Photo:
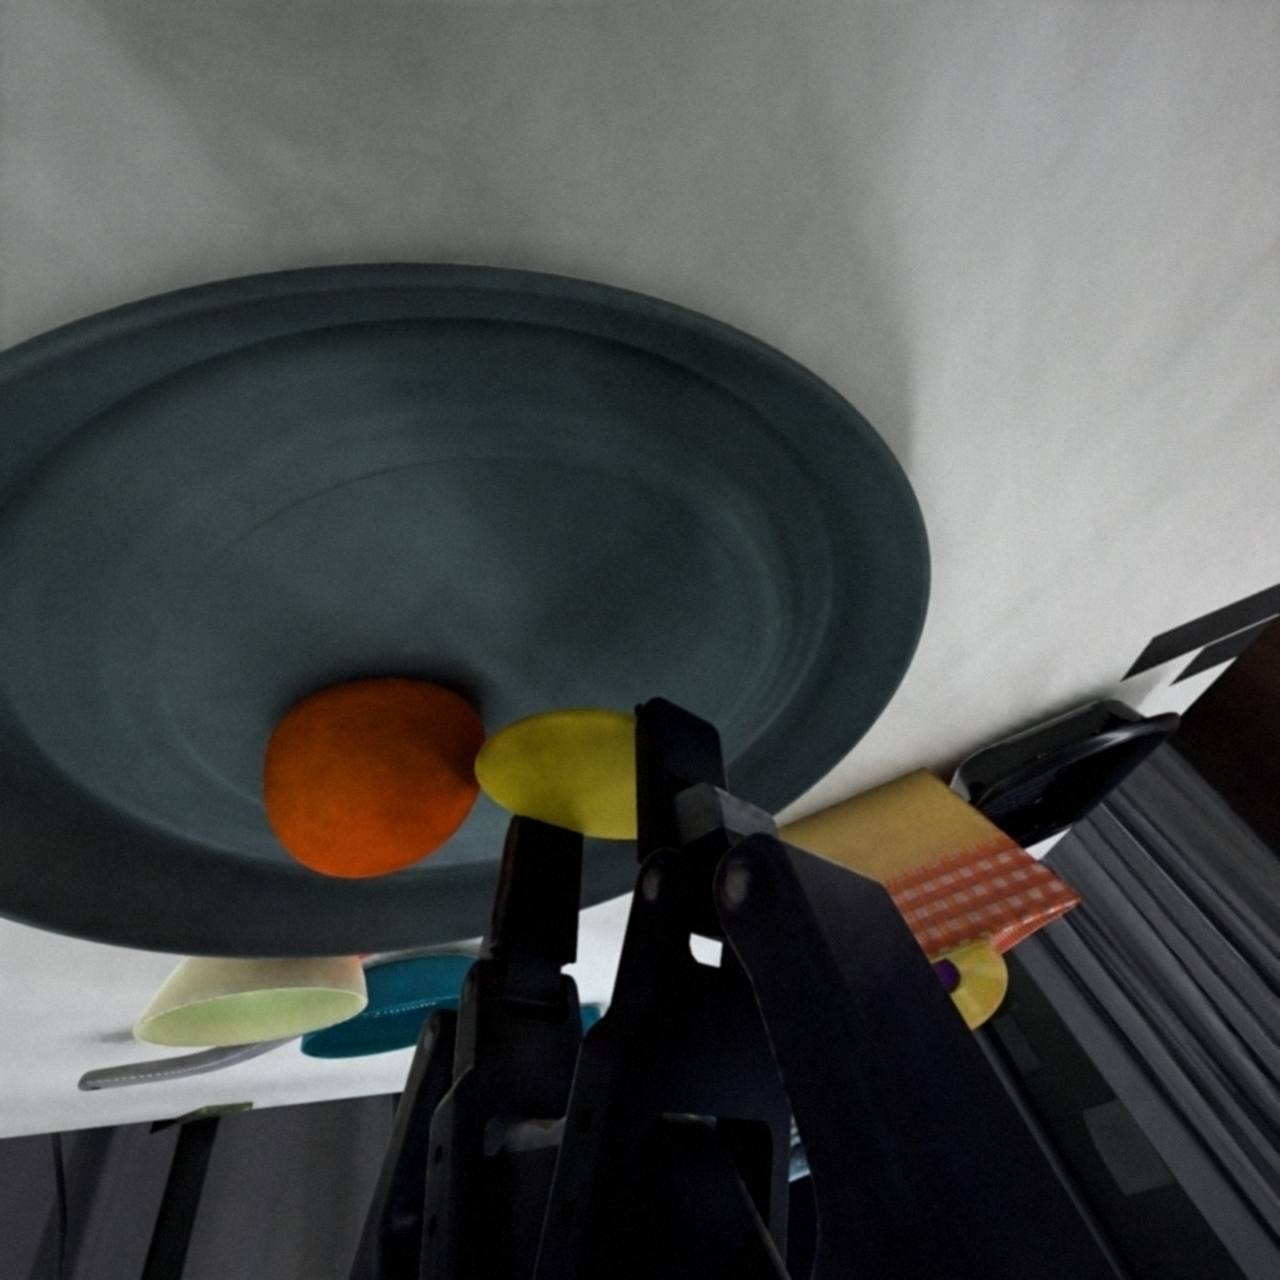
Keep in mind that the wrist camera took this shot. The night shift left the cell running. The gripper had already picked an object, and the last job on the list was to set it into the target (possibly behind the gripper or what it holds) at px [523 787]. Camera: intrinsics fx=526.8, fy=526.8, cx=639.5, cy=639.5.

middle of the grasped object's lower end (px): (609, 776)
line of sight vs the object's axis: 60°
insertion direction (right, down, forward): [-0.28, -0.70, 0.65]
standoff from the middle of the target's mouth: 10 mm
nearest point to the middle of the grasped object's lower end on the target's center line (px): (527, 819)
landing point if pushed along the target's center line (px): (601, 746)

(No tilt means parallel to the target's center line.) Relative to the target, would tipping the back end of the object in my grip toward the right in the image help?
Yes

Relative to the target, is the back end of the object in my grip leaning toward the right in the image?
No

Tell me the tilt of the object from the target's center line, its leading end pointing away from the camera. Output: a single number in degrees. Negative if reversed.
2

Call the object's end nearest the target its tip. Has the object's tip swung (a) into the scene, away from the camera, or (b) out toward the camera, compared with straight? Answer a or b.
a

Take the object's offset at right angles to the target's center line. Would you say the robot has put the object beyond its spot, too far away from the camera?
No

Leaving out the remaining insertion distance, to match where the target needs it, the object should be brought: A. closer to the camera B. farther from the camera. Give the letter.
B

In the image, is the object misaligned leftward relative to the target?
No
